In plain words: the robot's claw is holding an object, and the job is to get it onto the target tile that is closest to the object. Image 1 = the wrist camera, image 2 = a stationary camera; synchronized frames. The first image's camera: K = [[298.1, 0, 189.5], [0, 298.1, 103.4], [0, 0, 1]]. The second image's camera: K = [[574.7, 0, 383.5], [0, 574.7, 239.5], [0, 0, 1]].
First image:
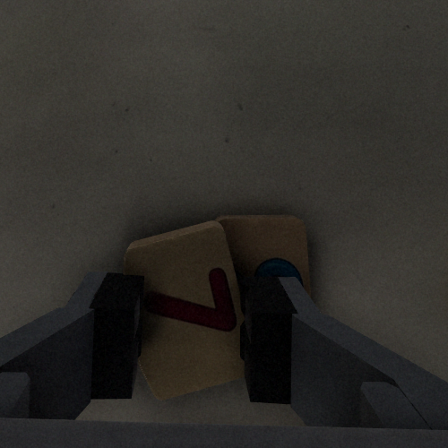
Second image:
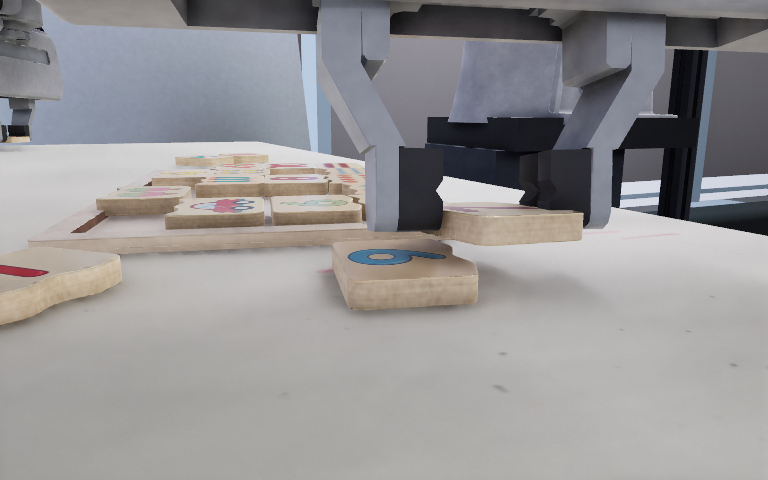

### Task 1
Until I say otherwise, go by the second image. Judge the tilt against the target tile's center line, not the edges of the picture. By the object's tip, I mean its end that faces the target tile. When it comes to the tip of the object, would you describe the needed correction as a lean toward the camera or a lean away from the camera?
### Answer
Away
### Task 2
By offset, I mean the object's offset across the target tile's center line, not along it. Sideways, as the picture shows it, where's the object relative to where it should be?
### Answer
Too far right
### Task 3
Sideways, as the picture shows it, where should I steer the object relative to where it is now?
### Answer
Further left
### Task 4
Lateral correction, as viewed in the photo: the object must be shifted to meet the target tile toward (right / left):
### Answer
Left
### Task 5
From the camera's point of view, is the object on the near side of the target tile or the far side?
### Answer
The far side.
